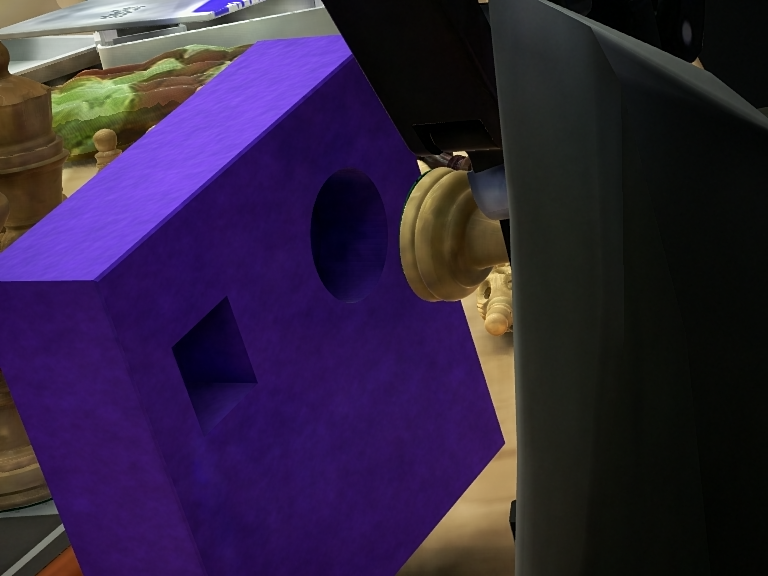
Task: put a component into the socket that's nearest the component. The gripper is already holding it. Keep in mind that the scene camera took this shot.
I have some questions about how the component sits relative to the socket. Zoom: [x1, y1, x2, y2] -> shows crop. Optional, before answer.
[250, 90, 520, 360]
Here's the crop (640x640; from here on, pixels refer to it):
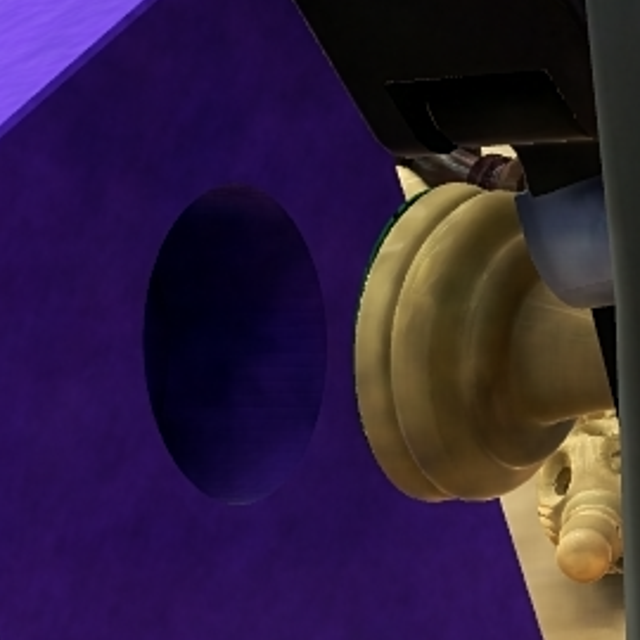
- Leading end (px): [433, 340]
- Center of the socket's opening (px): [237, 343]
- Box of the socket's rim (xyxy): [143, 183, 327, 504]
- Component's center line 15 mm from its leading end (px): [566, 351]
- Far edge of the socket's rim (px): [327, 341]
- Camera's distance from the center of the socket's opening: 62.2 cm
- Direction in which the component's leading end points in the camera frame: [-0.85, -0.08, 0.53]
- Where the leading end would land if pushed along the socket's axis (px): [237, 345]
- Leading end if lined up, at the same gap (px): [433, 338]
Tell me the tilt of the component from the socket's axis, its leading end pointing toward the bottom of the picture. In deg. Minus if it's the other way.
-5
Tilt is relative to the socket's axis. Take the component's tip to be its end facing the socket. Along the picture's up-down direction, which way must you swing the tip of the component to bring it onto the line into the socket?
Downward
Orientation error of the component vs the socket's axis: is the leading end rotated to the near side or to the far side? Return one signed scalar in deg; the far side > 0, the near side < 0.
-2
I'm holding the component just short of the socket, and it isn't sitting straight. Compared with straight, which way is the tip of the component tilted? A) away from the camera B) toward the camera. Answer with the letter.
B
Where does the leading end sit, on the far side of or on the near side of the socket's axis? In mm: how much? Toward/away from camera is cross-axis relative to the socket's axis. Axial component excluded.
0.0 mm
